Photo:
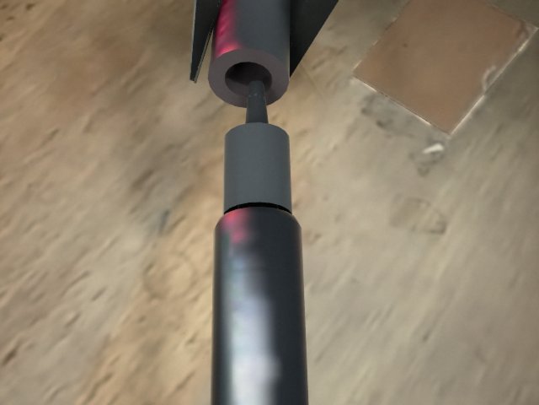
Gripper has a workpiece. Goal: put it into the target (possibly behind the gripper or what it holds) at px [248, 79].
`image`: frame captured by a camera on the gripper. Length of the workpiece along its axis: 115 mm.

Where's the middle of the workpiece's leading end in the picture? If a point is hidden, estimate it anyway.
(256, 84)
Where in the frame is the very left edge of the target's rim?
(224, 78)
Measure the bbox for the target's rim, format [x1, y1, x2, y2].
[224, 61, 272, 96]
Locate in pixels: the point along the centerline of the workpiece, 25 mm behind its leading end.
(257, 204)
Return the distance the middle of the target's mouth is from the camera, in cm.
11.8 cm
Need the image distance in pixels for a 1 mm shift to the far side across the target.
3.9
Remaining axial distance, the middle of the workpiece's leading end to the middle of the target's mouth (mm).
1.3 mm
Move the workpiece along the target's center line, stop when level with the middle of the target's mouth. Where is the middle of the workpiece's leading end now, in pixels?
(256, 79)
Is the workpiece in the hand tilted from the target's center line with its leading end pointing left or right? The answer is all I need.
Left
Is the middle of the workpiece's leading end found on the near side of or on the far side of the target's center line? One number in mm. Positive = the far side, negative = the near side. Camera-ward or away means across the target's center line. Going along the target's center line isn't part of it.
-0.4
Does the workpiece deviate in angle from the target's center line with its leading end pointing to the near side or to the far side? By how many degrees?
Near side, 8.5°
